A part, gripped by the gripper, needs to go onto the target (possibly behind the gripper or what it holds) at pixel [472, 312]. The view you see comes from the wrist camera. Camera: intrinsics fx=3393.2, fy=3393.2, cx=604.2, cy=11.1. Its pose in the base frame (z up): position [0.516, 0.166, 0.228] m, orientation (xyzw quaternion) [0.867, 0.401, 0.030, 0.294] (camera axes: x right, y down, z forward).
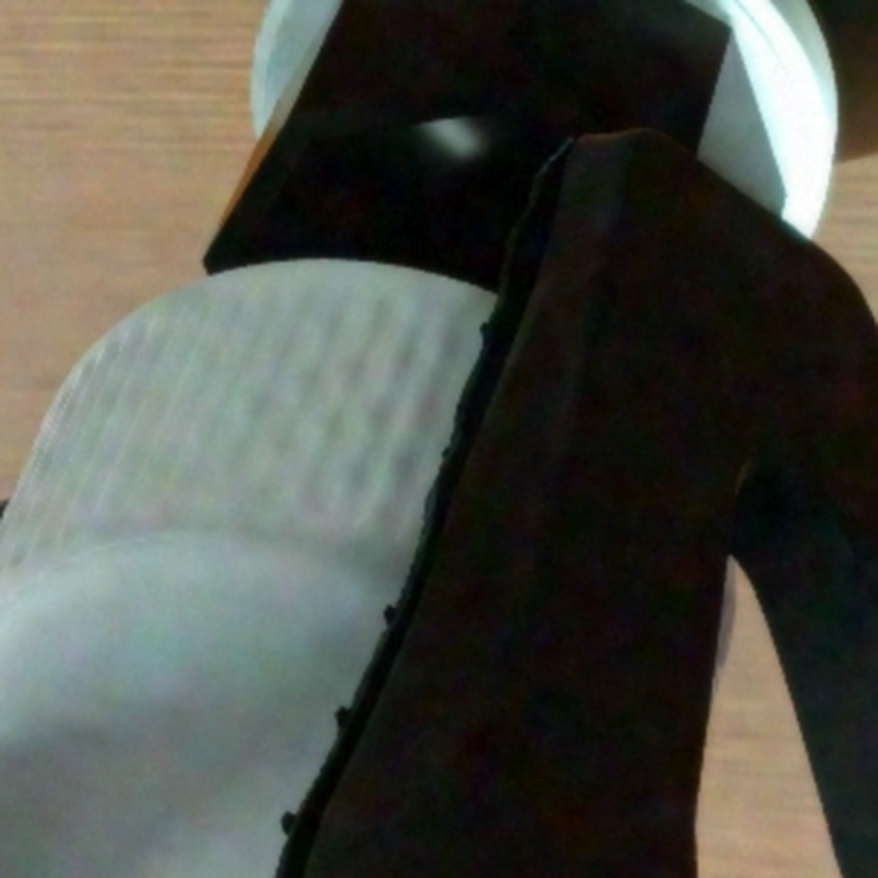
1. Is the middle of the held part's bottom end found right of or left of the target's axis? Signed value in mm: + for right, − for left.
-0.2
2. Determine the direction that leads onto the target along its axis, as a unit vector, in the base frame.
[0.00, 0.00, -1.00]
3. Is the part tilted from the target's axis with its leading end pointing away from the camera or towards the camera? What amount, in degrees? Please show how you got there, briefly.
If it were straight, the part would be seen about 44° from end-on
It's seen about 43° from end-on
Its rear end leans 44 - 43 = 1° towards the camera, so its leading end points away from the camera
Answer: away, 1 degree
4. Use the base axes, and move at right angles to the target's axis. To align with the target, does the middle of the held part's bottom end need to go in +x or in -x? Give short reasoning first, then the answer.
Move right ≈ 0.2 mm, along [0.87, 0.50, 0.00]
Move away from the camera ≈ -2.8 mm, along [0.50, -0.87, 0.00]
x: 0.2 × 0.87 + -2.8 × 0.5 = -1.2 mm
Answer: -x
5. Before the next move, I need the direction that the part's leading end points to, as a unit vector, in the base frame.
[0.01, -0.02, -1.00]
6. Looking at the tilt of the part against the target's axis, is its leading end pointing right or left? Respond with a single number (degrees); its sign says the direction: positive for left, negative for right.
0
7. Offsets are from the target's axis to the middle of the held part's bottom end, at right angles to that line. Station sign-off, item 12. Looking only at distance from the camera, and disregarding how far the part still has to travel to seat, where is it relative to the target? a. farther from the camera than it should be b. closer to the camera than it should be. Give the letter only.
a
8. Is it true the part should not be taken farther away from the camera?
Yes
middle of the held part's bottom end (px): (382, 549)
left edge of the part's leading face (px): (43, 430)
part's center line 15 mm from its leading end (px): (294, 801)
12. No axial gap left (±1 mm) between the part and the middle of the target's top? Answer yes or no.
no
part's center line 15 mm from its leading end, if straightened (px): (290, 805)
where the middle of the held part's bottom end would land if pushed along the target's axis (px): (452, 354)
